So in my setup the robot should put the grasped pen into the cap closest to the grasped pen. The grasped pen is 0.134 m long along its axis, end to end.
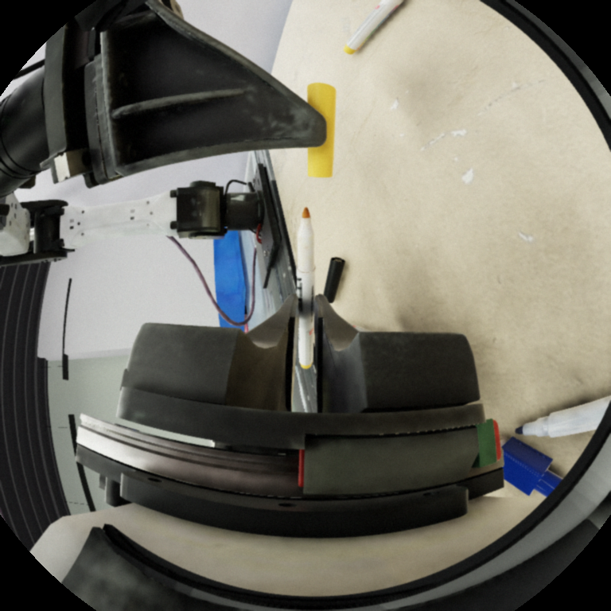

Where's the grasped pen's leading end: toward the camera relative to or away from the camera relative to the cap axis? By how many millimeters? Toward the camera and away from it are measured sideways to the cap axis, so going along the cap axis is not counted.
Unclear from this view: probably between 19.0 mm toward and 3.0 mm toward. I'd look again from closer, or from another side.
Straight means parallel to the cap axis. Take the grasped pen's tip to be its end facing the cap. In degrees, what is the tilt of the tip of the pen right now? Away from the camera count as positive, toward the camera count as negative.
-12°
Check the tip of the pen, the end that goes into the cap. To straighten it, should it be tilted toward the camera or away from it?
Away from it
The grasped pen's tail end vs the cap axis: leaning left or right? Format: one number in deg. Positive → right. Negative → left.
0
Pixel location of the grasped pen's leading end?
[306, 207]
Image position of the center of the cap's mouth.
[320, 176]
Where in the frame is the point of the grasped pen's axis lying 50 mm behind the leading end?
[306, 289]
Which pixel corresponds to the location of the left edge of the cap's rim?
[309, 175]
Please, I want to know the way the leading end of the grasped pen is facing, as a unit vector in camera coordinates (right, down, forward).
[0.00, -0.67, -0.74]
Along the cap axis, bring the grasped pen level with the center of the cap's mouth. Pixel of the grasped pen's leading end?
[306, 177]
